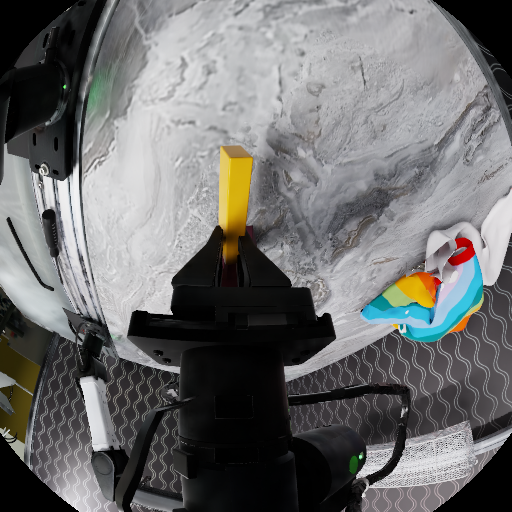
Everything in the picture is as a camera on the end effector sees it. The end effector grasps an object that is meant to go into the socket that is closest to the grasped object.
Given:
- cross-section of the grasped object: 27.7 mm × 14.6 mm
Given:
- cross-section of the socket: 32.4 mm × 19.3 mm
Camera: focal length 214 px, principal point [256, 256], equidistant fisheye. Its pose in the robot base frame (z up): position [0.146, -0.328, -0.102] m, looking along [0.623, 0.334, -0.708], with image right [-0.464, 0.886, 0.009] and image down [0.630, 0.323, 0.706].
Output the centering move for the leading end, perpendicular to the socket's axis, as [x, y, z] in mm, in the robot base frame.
[0.2, -0.2, 0.6]

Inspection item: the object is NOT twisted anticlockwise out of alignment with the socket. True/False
False

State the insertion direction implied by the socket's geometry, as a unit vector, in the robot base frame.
[0.80, 0.60, 0.00]

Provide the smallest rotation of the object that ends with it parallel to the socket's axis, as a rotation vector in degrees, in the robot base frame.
[0, 0, 15]

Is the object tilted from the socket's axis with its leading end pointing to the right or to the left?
left

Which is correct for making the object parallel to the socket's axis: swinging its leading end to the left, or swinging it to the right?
right

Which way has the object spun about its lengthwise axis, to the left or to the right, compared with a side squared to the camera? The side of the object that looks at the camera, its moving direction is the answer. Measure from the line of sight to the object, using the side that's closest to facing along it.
right

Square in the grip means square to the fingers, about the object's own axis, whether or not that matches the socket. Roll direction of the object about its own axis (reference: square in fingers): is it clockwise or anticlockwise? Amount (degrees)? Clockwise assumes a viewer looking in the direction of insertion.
anticlockwise, 15°
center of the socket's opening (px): [233, 265]
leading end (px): [230, 253]
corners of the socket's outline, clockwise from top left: [225, 254], [244, 251], [243, 278], [222, 280]
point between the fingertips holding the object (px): [231, 234]
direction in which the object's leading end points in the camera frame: [-0.11, 0.71, 0.70]
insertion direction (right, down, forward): [0.16, 0.70, 0.70]
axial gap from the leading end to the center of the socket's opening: 15 mm
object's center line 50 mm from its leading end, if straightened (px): [213, 203]
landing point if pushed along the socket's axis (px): [234, 264]
